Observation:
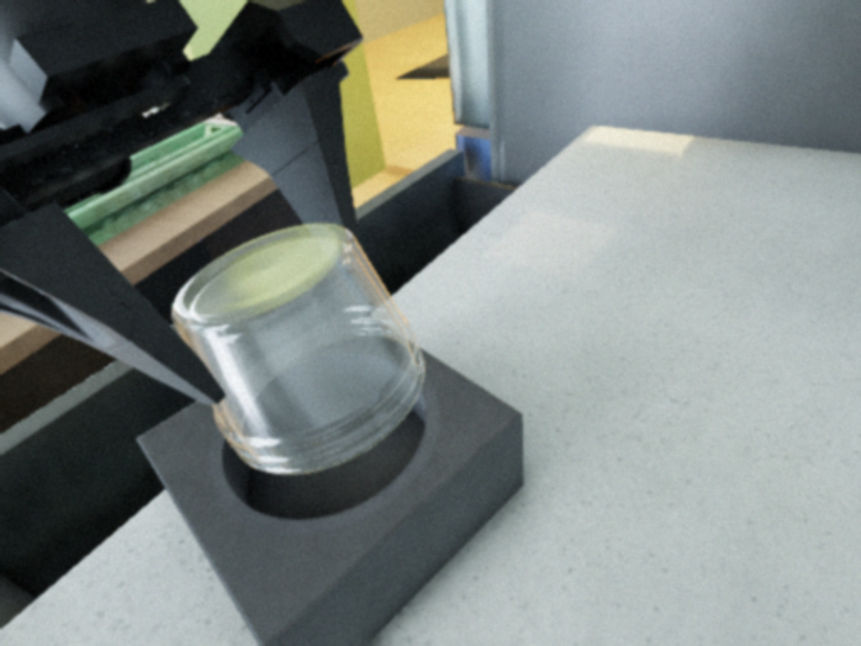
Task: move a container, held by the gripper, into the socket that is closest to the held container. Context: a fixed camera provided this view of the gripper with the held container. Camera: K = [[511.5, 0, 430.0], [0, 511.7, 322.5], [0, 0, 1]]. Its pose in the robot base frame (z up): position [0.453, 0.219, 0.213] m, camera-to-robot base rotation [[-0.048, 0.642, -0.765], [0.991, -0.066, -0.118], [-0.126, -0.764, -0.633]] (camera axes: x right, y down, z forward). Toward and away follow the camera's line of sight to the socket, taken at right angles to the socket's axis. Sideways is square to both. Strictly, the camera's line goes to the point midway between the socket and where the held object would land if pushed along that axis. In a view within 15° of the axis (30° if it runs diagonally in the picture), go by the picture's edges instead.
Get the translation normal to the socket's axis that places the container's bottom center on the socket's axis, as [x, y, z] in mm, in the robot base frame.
[8.4, -2.9, 0.0]
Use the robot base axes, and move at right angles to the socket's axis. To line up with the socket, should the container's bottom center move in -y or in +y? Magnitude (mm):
-y, 2.9 mm
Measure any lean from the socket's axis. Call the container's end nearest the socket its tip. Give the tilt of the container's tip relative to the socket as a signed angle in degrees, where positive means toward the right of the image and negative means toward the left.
+6°
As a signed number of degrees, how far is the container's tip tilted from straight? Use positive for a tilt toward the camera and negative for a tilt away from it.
+8°
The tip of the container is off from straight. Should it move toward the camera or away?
away
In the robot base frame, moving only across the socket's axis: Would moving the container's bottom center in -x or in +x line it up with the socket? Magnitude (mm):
+x, 8.4 mm
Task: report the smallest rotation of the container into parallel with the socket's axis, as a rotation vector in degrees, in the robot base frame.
[-9, 5, 0]
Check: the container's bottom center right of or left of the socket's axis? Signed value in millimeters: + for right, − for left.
6.4
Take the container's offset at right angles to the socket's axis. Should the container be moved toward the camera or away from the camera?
toward the camera
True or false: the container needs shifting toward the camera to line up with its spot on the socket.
True
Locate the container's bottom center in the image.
(330, 395)
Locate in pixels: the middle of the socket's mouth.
(325, 424)
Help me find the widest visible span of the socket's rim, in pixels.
213 px
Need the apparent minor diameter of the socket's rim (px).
152 px
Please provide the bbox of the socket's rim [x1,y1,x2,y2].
[222, 353, 425, 519]
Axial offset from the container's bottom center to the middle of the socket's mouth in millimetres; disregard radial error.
8.4 mm
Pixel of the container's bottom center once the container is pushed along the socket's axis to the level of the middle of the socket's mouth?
(335, 408)
